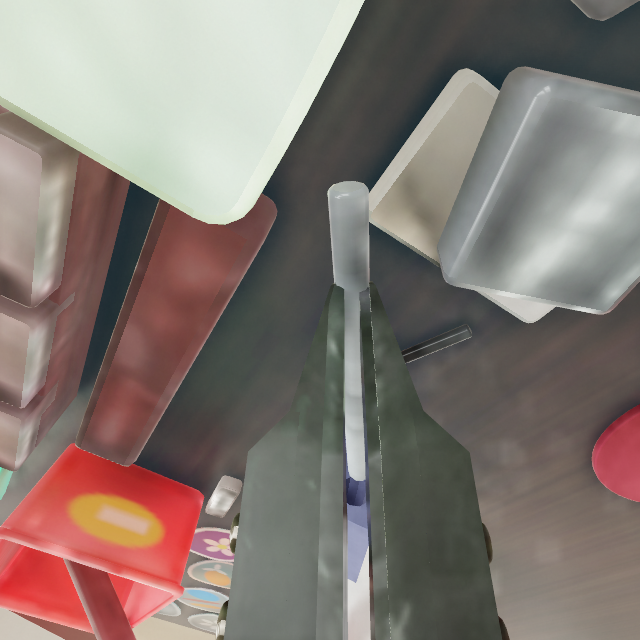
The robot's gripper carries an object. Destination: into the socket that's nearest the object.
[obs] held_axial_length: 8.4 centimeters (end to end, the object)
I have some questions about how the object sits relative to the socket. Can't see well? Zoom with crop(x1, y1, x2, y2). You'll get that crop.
crop(270, 390, 430, 550)
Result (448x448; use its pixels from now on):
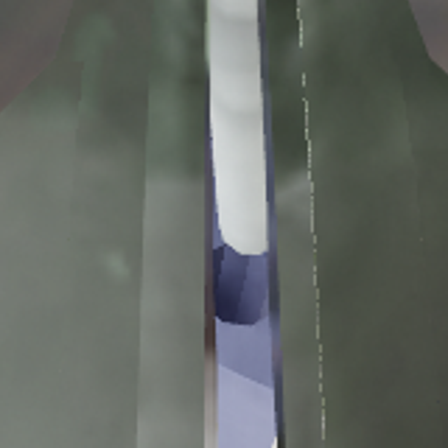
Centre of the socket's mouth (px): [237, 283]
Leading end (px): [250, 229]
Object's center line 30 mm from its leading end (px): [243, 45]
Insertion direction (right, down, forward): [-0.06, 0.78, 0.62]
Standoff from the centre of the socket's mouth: 8.2 mm
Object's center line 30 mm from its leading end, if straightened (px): [292, 45]
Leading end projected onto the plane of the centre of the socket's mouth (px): [241, 269]
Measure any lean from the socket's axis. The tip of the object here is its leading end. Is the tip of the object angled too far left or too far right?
Too far right
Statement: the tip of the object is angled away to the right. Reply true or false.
true
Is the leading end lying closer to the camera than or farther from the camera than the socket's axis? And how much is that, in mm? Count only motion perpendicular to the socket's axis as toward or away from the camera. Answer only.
Farther, 1.7 mm
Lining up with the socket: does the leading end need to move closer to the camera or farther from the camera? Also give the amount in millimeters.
Closer, 1.7 mm
